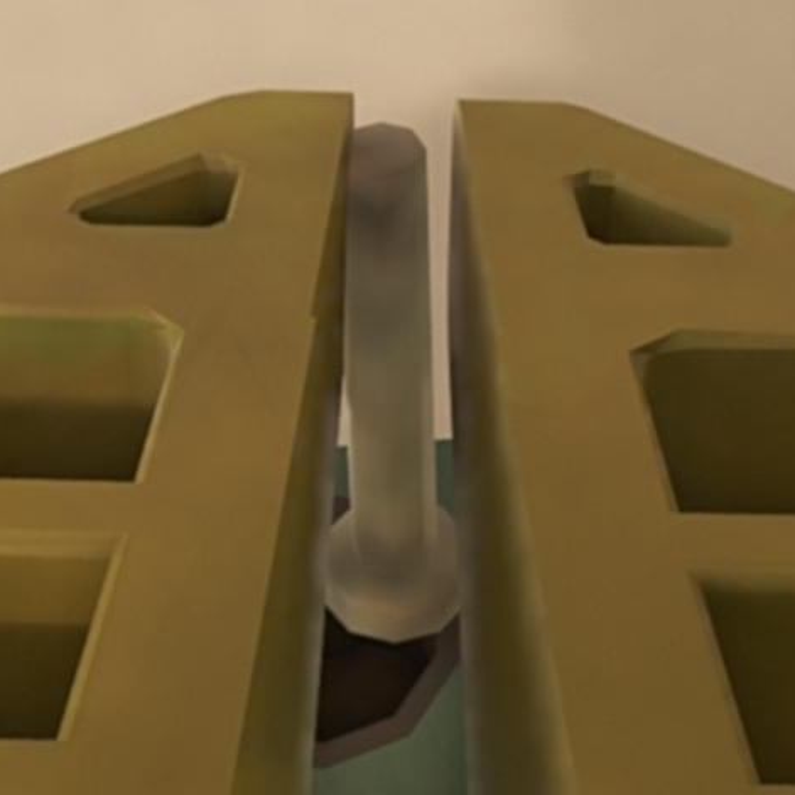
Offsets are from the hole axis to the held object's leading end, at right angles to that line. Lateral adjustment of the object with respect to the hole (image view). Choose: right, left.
Left

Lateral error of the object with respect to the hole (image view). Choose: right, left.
Right

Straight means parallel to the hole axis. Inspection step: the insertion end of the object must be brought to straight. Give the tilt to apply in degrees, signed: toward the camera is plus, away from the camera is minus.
-17°

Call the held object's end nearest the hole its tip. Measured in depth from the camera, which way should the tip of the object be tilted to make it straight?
Away from the camera

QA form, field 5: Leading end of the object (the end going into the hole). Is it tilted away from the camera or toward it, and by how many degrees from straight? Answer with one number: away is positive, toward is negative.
-17°

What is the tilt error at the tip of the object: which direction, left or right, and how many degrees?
Left, 11°

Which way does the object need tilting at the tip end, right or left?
Right
